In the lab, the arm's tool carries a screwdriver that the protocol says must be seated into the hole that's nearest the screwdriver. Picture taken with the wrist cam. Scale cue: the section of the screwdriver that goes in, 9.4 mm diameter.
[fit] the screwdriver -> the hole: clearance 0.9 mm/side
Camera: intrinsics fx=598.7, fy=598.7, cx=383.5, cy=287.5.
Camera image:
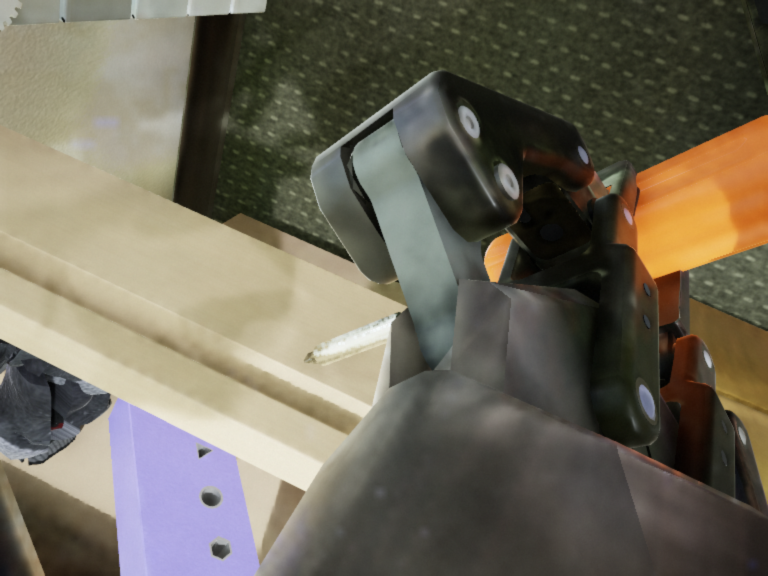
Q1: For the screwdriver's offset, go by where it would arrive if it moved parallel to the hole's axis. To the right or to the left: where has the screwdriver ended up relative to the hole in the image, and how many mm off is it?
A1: To the left, 1 mm
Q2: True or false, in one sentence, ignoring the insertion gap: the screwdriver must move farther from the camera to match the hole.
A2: True, it must move farther from the camera.
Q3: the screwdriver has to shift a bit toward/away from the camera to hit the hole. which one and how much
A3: away, 8 mm
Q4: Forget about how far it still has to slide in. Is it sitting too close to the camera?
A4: Yes
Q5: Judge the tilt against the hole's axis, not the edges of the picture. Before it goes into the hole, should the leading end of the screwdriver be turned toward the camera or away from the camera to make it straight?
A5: toward
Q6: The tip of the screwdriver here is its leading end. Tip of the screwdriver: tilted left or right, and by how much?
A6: Left by 22°
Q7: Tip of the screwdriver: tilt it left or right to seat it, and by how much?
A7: Right by 22°
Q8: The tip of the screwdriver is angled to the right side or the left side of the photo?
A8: It is angled to the left side.
